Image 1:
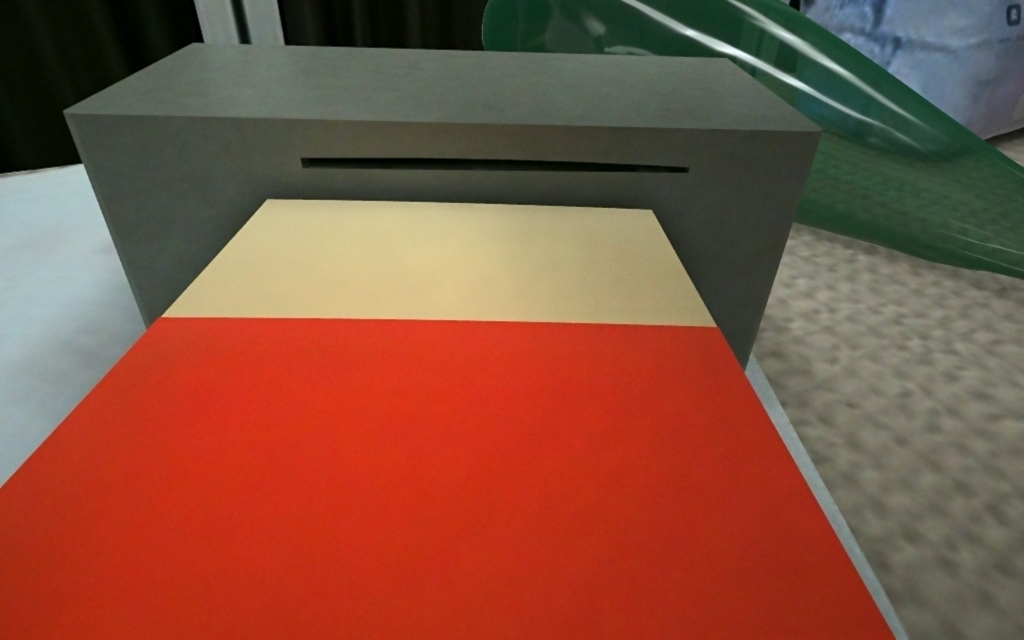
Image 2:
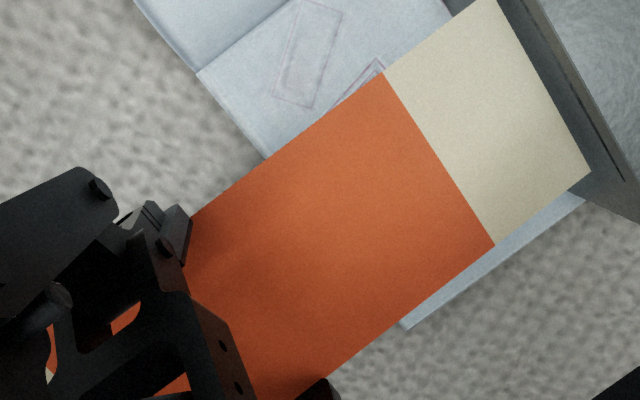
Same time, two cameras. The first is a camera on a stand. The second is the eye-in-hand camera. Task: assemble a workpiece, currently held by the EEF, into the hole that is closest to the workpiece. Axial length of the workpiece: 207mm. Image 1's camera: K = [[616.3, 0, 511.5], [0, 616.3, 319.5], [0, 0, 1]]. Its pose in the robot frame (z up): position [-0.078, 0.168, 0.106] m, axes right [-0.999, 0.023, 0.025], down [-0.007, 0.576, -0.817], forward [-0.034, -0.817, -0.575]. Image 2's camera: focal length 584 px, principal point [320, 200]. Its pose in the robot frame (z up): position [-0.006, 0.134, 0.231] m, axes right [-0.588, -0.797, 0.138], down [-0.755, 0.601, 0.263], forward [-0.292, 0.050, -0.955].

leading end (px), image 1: [461, 205]
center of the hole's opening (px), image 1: [497, 164]
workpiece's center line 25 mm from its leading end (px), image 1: [450, 267]
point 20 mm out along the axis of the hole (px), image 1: [497, 213]
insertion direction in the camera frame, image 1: [-0.02, -0.58, 0.82]
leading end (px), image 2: [543, 85]
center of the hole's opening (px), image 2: [575, 94]
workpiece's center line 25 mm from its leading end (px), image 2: [479, 134]
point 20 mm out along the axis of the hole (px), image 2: [521, 134]
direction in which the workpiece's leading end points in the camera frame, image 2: [0.79, -0.61, 0.02]
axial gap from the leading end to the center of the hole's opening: 0.005 m
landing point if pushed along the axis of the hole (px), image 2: [556, 76]
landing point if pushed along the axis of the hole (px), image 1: [462, 194]

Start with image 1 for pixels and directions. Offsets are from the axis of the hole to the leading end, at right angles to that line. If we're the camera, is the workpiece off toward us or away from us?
away from us

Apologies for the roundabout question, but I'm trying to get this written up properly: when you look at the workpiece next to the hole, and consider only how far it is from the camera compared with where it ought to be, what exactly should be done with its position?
Move it closer to the camera

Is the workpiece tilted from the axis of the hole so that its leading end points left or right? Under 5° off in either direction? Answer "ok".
ok

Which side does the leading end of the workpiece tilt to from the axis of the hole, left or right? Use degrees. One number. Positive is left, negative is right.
-1

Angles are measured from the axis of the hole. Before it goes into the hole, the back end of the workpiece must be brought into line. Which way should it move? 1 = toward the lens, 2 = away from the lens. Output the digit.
2

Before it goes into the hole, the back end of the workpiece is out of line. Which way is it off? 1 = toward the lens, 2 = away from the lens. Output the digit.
1

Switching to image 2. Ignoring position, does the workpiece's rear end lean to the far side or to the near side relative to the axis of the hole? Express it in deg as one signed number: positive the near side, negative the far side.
4
